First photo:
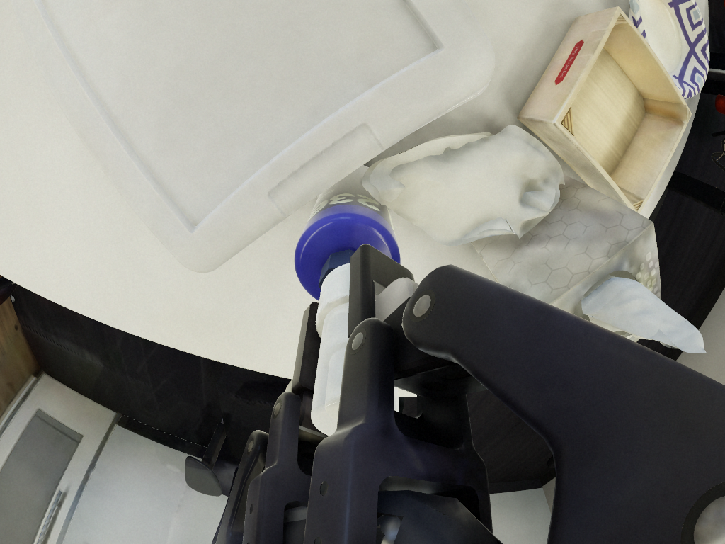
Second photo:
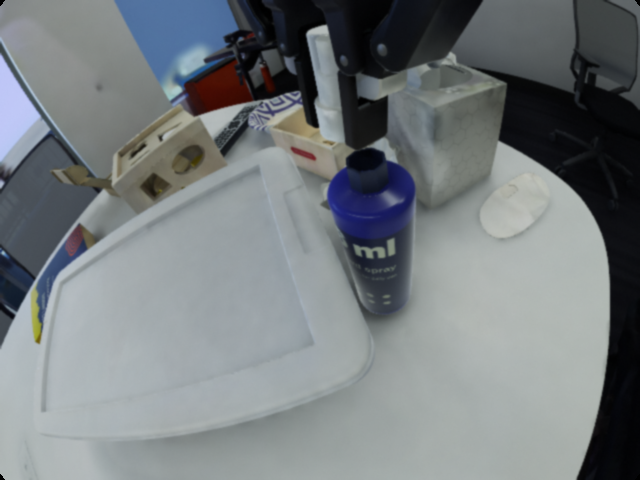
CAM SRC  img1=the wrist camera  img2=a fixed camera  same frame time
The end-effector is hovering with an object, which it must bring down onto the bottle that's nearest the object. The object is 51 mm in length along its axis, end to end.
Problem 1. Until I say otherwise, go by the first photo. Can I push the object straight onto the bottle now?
No. Swing the object's rear end 5° closer to the camera, pivoting on its leading end. Move the object 6 mm left and 8 mm farther from the camera. Then guide it straight on.
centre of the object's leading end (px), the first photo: (359, 294)
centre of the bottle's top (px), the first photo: (345, 288)
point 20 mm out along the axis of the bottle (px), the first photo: (342, 317)
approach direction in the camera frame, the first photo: [0.00, -0.49, 0.87]
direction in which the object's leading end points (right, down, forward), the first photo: [0.02, -0.57, 0.82]
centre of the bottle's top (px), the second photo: (365, 159)
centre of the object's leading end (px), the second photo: (347, 127)
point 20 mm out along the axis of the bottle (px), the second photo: (359, 126)
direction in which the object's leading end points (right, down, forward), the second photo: [0.17, 0.55, 0.81]
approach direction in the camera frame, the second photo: [0.25, 0.58, 0.78]
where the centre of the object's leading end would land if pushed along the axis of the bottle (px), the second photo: (353, 152)
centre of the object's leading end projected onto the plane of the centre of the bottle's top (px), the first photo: (359, 272)

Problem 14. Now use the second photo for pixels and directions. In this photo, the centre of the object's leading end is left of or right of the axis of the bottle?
left

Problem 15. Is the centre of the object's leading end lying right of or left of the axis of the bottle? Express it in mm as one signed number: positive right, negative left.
-6
